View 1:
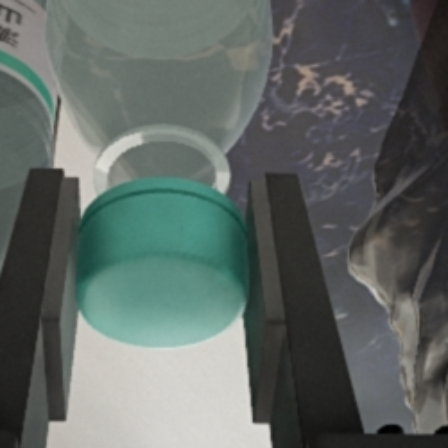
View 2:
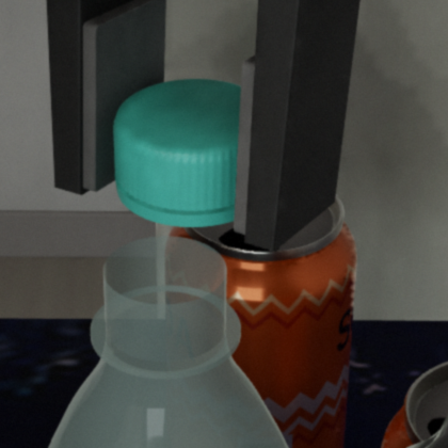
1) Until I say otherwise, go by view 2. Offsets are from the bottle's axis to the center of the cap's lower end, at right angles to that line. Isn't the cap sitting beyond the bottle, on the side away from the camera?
Yes
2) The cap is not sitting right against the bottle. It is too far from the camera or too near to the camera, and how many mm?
Too far from the camera, by 12.0 mm.
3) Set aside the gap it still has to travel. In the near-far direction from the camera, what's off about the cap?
It's too far from the camera.
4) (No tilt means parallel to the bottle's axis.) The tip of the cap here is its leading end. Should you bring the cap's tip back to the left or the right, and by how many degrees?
The left, 2°
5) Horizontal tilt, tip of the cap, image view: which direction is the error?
Right
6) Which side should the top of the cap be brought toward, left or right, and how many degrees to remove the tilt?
Right, 2°
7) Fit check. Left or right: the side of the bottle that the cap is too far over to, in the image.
Right
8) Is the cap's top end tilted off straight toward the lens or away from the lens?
Toward the lens, 2 degrees.
